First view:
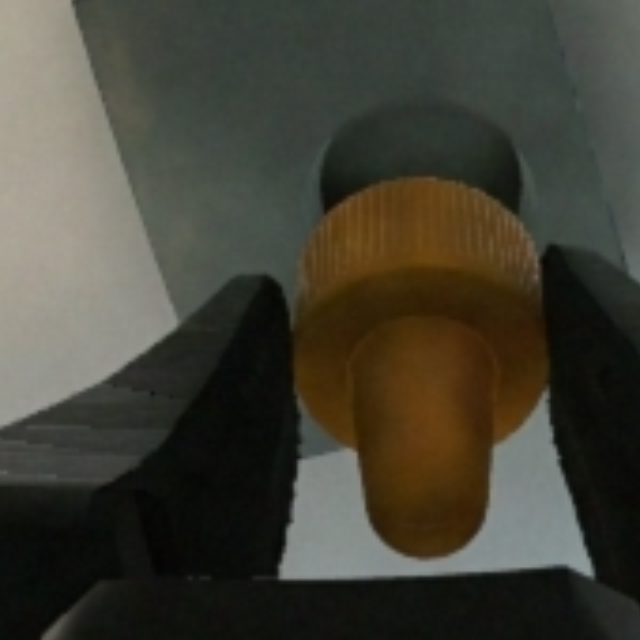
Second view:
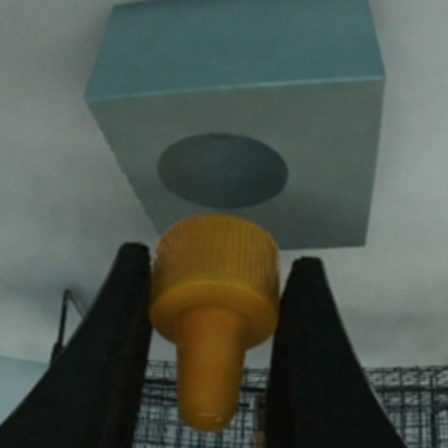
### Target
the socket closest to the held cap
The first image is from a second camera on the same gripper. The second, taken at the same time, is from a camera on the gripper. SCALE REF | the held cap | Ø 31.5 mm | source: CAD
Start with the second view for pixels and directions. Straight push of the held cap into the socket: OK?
No. Tilt the held cap's tail end 16° away from the viewer, pivoting on its leading end. Move the held cap 3.5 mm away from the viewer. Then push it straight in.
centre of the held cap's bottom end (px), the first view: [418, 283]
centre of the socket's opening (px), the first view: [419, 216]
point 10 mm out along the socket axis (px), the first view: [419, 229]
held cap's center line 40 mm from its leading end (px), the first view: [426, 496]
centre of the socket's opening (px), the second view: [222, 174]
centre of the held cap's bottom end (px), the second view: [217, 257]
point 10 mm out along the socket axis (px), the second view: [220, 204]
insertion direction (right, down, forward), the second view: [0.06, -0.81, 0.58]
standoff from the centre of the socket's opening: 27.7 mm
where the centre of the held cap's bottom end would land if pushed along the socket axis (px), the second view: [223, 167]
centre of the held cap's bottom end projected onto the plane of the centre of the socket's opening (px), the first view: [420, 237]
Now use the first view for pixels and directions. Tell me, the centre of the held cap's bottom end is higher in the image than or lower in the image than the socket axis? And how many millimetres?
lower, 3.5 mm
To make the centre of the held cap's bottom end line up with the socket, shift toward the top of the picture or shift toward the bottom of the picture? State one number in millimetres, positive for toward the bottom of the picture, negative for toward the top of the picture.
-3.5
